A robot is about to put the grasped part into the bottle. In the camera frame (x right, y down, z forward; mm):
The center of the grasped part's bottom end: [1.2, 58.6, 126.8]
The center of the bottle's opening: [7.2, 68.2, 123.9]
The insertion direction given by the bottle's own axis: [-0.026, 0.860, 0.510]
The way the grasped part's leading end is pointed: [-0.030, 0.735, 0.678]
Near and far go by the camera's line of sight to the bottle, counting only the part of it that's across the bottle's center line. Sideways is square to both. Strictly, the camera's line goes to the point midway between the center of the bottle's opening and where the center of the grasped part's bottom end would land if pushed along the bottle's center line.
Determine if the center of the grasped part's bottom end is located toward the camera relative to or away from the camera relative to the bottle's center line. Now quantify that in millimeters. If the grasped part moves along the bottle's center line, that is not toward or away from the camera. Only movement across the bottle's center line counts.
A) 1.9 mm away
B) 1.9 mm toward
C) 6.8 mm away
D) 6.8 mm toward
C
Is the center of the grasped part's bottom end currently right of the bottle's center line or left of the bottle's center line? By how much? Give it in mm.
left, 6.9 mm
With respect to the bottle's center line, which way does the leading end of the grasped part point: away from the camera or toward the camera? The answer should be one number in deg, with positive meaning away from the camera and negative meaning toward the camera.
12
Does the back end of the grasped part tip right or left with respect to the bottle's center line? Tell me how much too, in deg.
right, 1°
